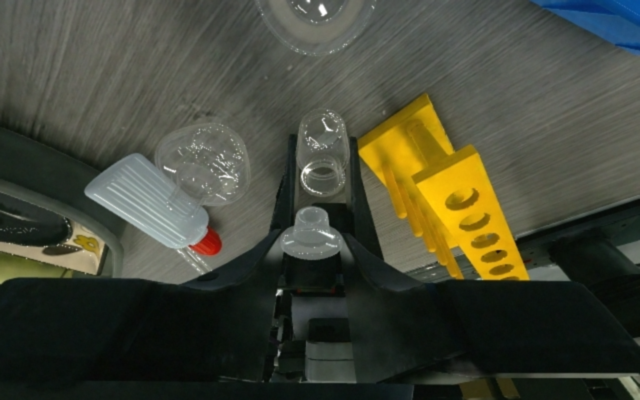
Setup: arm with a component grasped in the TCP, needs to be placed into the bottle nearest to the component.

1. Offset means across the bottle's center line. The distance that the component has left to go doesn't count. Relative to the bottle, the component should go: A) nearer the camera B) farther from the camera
A
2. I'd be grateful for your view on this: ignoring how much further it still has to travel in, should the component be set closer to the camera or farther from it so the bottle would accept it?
closer
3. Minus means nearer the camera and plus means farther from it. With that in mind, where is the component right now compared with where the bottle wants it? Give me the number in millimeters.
+10 mm
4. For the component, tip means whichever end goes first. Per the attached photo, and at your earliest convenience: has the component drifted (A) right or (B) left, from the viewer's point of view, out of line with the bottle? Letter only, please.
B
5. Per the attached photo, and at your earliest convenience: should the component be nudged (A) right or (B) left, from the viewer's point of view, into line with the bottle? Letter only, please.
A
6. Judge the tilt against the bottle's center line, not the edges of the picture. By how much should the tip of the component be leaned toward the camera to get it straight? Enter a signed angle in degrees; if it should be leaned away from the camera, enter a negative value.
-5°
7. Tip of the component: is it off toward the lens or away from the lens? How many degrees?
Toward the lens, 5°
